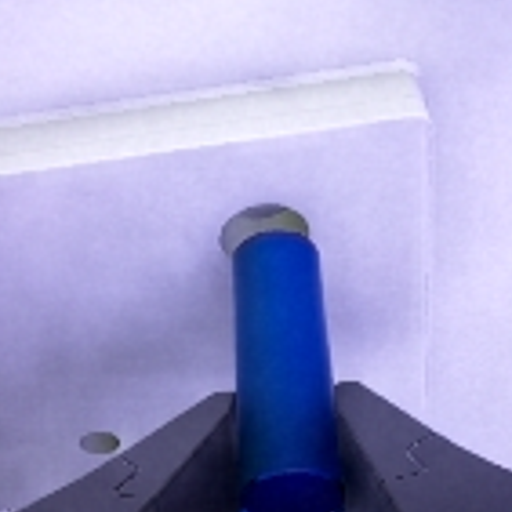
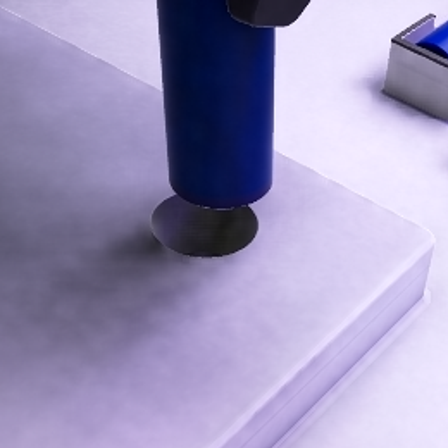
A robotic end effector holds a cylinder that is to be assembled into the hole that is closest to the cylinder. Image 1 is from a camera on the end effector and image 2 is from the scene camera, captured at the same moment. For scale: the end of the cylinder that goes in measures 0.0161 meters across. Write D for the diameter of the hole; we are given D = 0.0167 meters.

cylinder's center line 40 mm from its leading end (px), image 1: (288, 446)
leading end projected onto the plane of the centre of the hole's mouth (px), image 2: (220, 219)
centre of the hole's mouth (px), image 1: (264, 237)
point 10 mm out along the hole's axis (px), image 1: (270, 277)
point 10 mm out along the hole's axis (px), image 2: (205, 172)
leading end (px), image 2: (221, 180)
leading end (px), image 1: (275, 259)
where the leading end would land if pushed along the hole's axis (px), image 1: (271, 228)
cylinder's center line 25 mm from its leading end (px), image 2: (217, 32)
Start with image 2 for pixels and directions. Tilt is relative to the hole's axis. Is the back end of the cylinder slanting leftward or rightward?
It slants leftward.
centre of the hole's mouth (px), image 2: (204, 222)
